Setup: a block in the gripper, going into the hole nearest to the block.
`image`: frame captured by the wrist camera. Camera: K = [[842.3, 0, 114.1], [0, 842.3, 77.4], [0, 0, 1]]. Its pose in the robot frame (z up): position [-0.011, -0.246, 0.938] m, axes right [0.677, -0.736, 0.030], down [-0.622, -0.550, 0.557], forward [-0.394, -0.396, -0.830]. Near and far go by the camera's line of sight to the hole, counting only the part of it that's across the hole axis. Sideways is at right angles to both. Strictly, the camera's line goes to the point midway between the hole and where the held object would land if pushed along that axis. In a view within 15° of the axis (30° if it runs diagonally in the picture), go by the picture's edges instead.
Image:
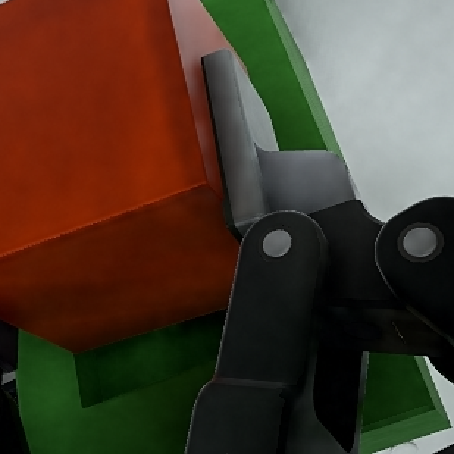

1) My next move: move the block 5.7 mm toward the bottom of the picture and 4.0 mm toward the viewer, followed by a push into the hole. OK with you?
No. Turn the block 4° anticlockwise, as seen from its tail end. Then make that move, and guide it straight in.
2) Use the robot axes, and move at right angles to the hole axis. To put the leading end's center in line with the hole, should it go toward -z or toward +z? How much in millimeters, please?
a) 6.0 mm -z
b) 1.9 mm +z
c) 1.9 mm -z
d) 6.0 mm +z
d
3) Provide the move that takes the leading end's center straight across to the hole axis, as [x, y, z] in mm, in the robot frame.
[-3.5, -1.0, 6.0]
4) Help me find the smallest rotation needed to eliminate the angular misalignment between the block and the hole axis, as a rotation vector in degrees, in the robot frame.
[-2, 1, 0]
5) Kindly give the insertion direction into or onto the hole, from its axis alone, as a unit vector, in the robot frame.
[-0.28, -0.91, -0.31]
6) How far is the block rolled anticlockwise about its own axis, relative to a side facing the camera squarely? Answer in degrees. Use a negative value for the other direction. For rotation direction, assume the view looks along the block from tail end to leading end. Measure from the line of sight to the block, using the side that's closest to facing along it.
-34
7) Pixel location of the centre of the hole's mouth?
(168, 244)
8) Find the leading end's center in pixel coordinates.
(164, 205)
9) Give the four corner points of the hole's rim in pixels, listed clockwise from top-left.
(47, 187), (245, 96), (325, 318), (82, 409)
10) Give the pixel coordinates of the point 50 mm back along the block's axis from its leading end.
(42, 99)
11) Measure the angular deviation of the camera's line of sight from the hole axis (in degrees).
33°
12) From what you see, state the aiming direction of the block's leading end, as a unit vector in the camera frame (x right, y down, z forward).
[0.46, 0.48, 0.75]
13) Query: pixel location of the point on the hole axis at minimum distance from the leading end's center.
(158, 236)
